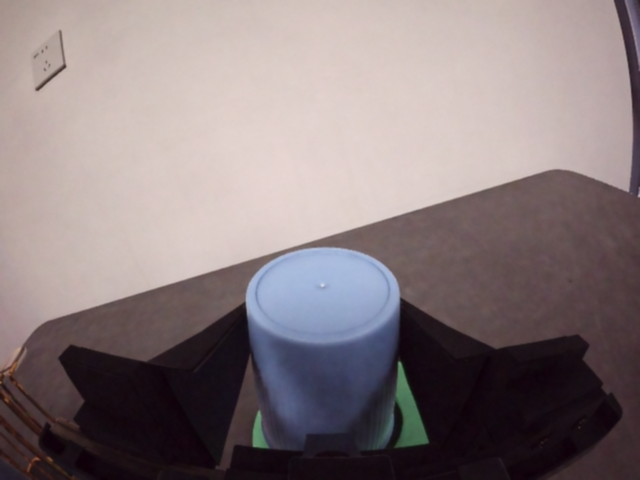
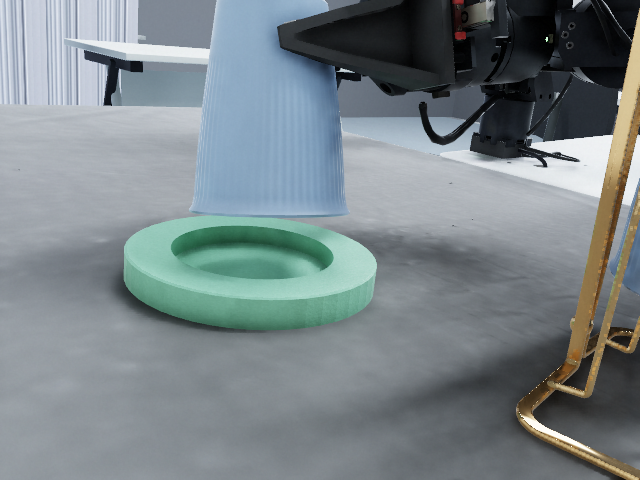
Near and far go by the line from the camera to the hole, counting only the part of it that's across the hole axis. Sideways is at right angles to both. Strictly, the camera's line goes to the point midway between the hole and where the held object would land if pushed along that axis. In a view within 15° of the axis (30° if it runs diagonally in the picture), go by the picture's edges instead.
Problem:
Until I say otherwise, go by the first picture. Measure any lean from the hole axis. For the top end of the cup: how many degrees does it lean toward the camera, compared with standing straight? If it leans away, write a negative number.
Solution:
+6.4°

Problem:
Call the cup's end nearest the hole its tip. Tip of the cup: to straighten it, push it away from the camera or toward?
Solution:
Toward

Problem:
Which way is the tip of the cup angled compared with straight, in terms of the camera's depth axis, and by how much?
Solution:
Away from the camera, 6.4°

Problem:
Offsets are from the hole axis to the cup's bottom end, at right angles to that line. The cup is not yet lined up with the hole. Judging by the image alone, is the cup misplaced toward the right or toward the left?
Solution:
Toward the left

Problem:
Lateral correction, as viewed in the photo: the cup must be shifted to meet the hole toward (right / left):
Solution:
Right

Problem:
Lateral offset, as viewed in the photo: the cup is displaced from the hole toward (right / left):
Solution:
Left

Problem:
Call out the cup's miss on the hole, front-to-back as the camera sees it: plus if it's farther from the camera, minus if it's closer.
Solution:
-4 mm

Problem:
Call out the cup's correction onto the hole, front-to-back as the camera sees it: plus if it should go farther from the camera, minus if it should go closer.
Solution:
+4 mm

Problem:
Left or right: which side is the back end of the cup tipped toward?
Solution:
Right

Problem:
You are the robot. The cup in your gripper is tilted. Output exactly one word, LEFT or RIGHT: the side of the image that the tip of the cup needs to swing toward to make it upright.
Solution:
RIGHT

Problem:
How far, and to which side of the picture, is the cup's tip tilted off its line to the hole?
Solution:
10.9° to the left
